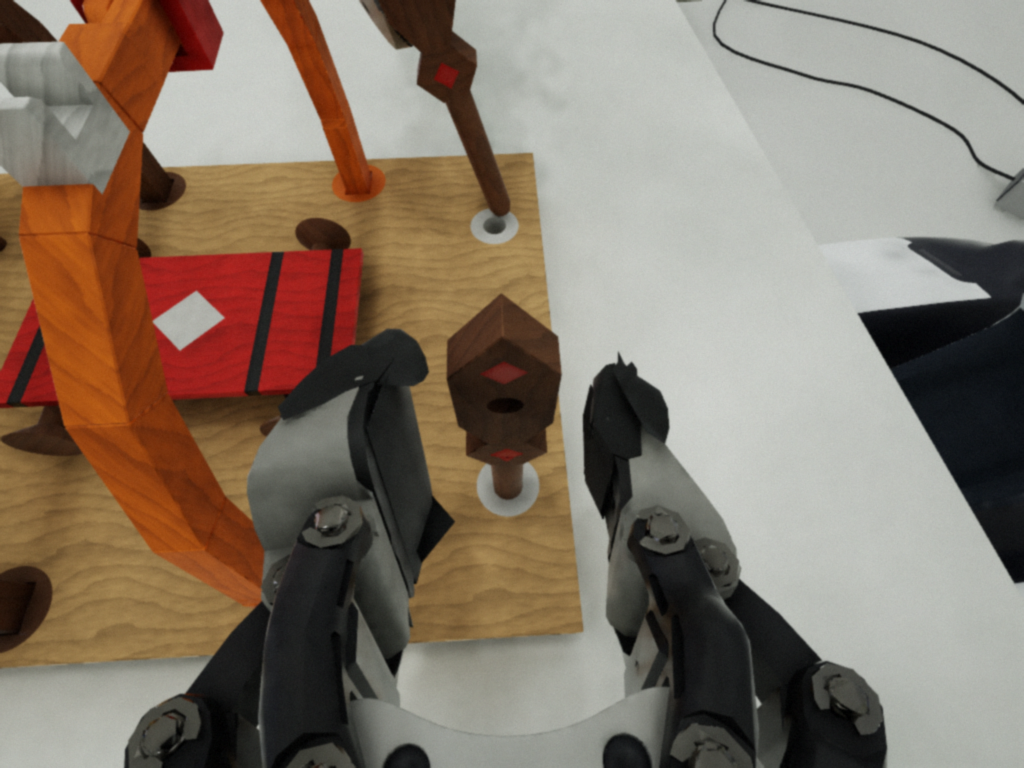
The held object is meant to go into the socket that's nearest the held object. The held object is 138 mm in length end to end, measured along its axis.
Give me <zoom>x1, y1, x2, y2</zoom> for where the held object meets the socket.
<zoom>440, 140, 550, 250</zoom>
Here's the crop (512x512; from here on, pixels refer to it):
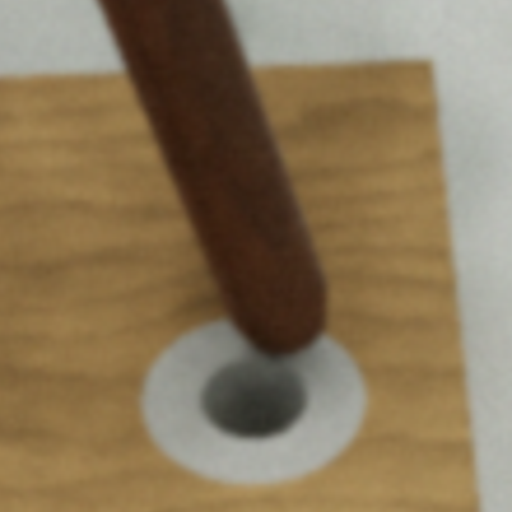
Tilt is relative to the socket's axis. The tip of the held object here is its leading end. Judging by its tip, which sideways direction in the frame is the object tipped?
Right
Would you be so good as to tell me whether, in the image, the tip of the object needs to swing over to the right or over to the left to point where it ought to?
It needs to swing 15° over to the left.
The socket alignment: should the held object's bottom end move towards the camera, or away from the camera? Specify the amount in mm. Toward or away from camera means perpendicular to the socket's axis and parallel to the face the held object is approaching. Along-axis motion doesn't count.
Towards, 6.7 mm
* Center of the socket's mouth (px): (253, 398)
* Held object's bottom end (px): (288, 326)
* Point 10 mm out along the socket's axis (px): (250, 328)
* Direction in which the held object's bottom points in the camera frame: [0.26, 0.43, 0.86]
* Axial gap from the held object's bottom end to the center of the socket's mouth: 3.4 mm
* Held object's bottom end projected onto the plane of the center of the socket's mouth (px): (289, 350)
